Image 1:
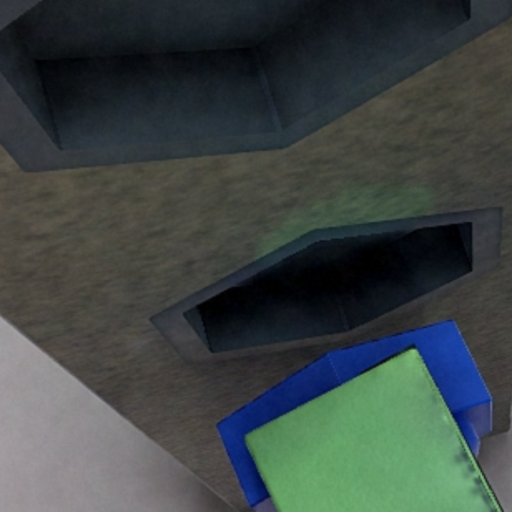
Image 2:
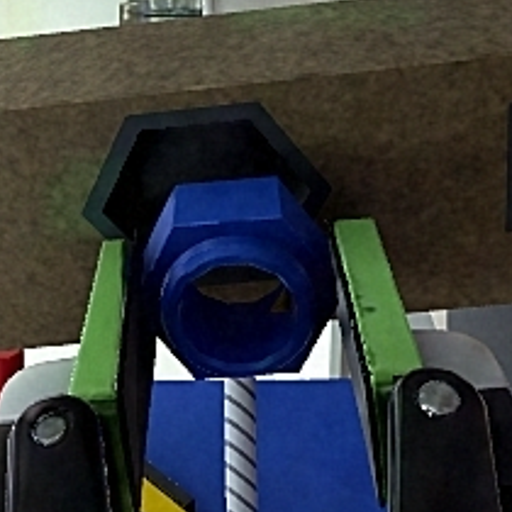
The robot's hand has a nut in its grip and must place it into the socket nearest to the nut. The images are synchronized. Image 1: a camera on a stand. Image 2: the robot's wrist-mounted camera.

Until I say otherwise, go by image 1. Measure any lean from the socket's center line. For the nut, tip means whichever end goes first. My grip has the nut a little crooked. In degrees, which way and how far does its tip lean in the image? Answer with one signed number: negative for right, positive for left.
7°
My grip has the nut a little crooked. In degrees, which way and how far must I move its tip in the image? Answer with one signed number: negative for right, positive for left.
-7°
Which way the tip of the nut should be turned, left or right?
It should be turned to the right.
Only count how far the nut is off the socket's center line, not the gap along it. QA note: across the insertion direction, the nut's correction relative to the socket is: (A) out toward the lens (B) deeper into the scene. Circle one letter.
A
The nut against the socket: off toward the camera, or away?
away
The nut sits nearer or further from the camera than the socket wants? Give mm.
Further, 5.3 mm.
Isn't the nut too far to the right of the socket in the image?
No
